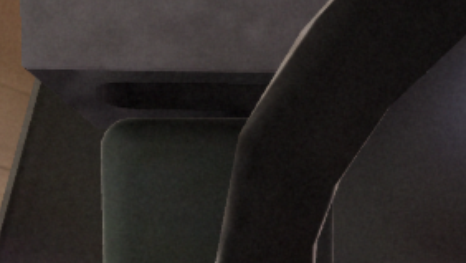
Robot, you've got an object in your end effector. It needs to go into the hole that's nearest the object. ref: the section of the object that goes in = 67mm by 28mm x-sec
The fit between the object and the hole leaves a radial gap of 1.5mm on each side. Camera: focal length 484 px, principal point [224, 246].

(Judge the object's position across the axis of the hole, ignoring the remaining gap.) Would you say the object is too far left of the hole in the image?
Yes

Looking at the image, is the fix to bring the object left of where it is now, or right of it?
The fix is to bring it right.
